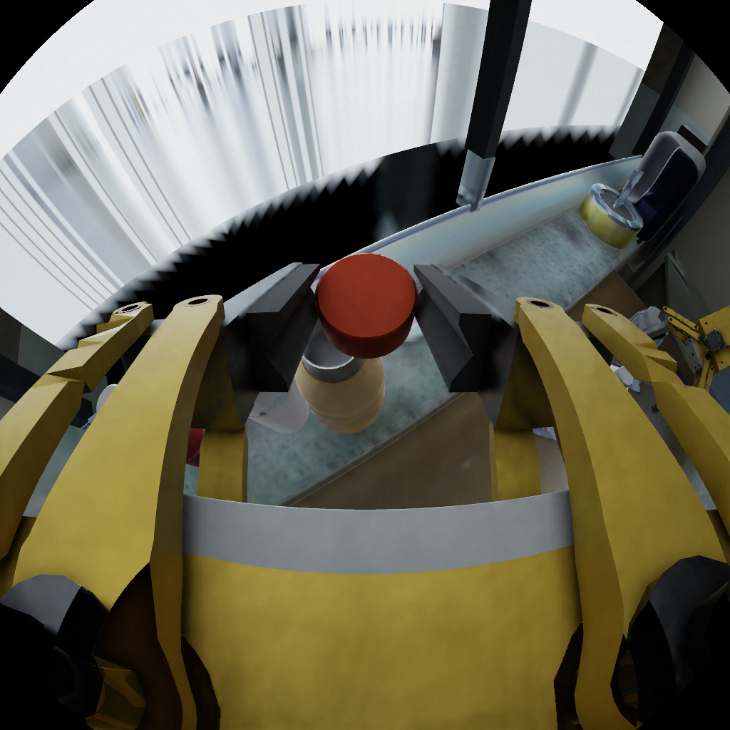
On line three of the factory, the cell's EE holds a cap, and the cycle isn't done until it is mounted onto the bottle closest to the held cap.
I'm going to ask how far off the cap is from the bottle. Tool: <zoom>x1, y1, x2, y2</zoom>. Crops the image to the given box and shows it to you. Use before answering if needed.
<zoom>260, 200, 520, 460</zoom>
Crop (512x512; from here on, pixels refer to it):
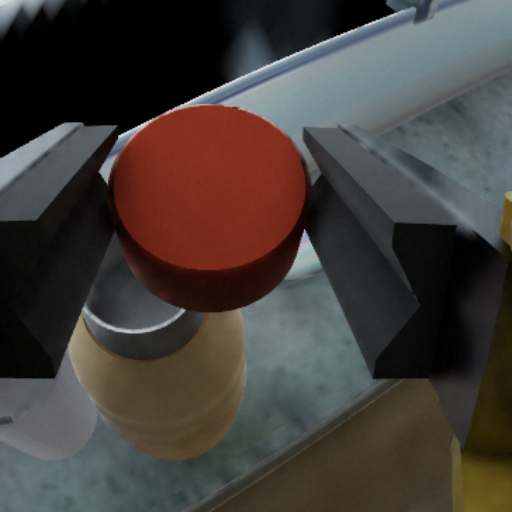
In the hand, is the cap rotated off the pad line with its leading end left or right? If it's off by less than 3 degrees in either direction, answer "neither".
neither
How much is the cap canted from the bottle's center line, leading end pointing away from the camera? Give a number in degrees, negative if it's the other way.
5
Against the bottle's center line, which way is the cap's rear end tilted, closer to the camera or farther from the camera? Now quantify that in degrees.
5 degrees closer
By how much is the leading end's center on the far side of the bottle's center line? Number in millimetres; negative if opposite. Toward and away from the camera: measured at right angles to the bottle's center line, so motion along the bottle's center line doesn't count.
-6.2
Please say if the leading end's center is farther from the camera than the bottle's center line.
No
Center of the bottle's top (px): [137, 273]
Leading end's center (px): [210, 226]
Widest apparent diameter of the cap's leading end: 179 px
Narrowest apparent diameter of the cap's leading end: 160 px
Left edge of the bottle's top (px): [71, 285]
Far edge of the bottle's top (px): [129, 217]
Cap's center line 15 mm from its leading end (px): [209, 193]
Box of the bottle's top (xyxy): [71, 216, 204, 336]
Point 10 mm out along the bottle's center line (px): [132, 255]
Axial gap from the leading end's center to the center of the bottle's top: 27.8 mm
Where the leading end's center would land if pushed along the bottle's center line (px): [212, 282]
